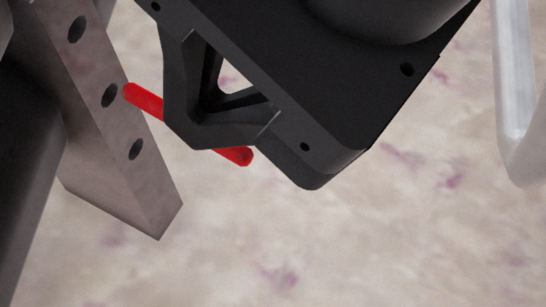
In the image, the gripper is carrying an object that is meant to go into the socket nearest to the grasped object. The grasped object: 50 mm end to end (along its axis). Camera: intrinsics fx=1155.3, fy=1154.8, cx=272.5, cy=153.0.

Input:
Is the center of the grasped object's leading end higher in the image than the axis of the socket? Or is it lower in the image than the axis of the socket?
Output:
Higher

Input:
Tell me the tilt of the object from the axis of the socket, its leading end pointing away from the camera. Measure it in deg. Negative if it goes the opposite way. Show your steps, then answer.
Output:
If it were straight, the object would be seen about 65° from end-on
It's seen about 62° from end-on
Its tail end leans 65 - 62 = 3° towards the camera, so its leading end points away from the camera
=> +3

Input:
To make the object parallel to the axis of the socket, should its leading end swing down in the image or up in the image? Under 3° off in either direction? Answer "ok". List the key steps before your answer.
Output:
Leading end at (124, 88)
30 mm back along its center line: (199, 131)
If it were straight, that would be at (203, 128)
The difference has a component of 4.2 px down in the image
At about 3.22 px/mm, that's 4.2 / 3.22 = 1.3 mm
Its tail end leans asin(1.3 / 30) = 2° that way, so its leading end points up in the image
=> ok

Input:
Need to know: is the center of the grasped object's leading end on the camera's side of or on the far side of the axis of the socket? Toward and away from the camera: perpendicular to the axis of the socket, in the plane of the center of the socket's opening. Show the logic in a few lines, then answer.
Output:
Leading end at (124, 88), socket at (109, 95)
Gap along the axis ≈ 7.9 mm
Pushed straight in, it lands at (104, 78)
Its miss has a component of 12.2 px towards the camera
Scale that way ≈ 1.38 px/mm
Offset = 12.2 / 1.38 = 8.8 mm
=> Camera's side

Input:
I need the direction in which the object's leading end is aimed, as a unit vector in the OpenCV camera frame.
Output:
[-0.82, -0.46, 0.35]

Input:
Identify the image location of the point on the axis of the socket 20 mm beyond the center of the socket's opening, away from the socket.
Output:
(159, 121)
